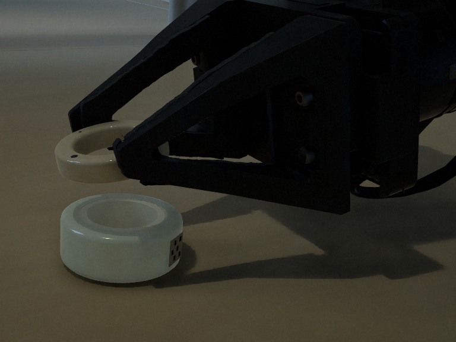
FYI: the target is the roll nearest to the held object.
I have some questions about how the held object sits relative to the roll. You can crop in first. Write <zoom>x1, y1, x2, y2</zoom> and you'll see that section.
<zoom>0, 70, 250, 320</zoom>
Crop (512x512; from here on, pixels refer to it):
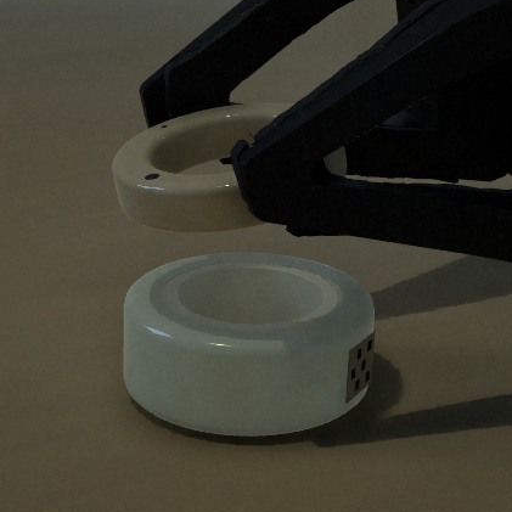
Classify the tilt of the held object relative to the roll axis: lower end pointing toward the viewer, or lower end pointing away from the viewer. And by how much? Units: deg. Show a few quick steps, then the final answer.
Lower end at (235, 186)
10 mm back along its center line: (225, 131)
If it were straight, that would be at (237, 129)
The difference has a component of 1.2 px toward the viewer
At about 1.66 px/mm, that's 1.2 / 1.66 = 0.7 mm
Its tail end leans asin(0.7 / 10) = 4° that way, so its lower end points away from the viewer
So: 4° away
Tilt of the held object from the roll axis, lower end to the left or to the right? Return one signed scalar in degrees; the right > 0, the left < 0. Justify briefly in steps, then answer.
Lower end at (235, 186)
10 mm back along its center line: (225, 131)
If it were straight, that would be at (237, 129)
The difference has a component of 11.7 px to the left
At about 6.03 px/mm, that's 11.7 / 6.03 = 1.9 mm
Its tail end leans asin(1.9 / 10) = 11° that way, so its lower end points to the right
So: 11
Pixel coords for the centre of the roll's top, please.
(251, 293)
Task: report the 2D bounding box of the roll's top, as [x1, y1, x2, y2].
[125, 249, 373, 345]
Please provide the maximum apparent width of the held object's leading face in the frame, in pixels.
230
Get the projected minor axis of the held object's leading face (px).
86
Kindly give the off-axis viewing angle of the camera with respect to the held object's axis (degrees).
68
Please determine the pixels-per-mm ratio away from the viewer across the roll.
2.2
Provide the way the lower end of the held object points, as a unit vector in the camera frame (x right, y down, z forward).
[0.10, 0.91, 0.41]
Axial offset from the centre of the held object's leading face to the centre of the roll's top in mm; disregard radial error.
20.7 mm
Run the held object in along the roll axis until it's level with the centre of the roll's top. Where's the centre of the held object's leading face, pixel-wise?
(231, 297)
